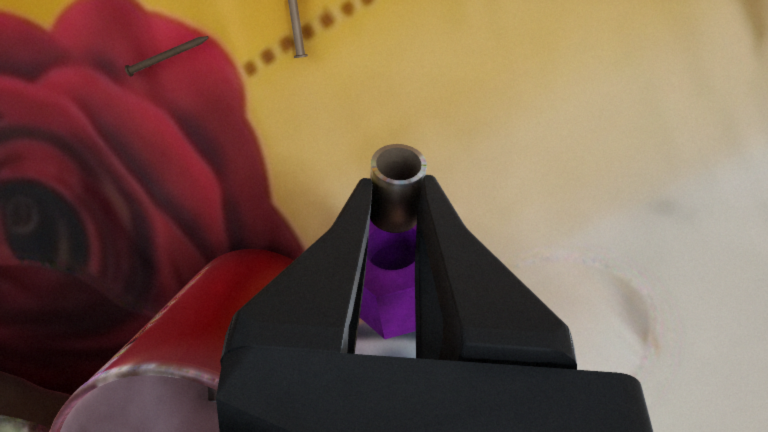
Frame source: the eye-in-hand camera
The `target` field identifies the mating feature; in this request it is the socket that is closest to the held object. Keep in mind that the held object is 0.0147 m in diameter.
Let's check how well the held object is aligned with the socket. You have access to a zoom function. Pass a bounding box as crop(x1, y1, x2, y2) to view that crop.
crop(290, 130, 460, 300)
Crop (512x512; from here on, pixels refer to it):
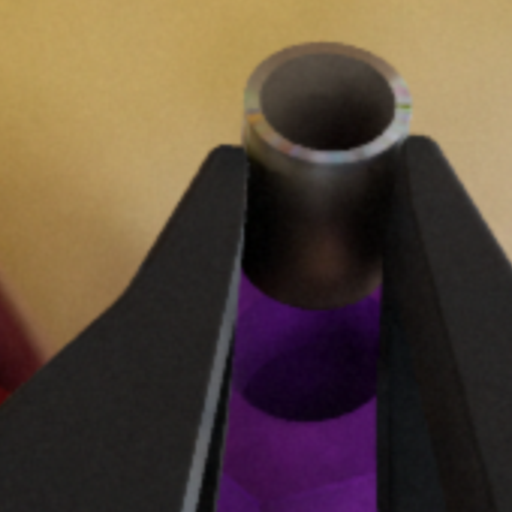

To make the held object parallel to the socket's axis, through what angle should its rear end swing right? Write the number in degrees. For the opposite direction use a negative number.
-9

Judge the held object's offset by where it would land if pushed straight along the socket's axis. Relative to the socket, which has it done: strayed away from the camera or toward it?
toward

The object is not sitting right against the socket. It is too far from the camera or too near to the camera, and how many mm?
Too near to the camera, by 0.6 mm.

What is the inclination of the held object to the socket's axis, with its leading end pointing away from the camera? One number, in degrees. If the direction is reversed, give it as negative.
0
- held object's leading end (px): (314, 249)
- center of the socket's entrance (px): (311, 349)
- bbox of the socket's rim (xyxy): [225, 281, 398, 421]
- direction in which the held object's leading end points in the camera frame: [-0.05, 0.64, 0.77]

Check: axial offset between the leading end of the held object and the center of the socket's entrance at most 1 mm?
no
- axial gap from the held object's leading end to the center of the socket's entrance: 1.65 cm
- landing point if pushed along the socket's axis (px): (329, 352)
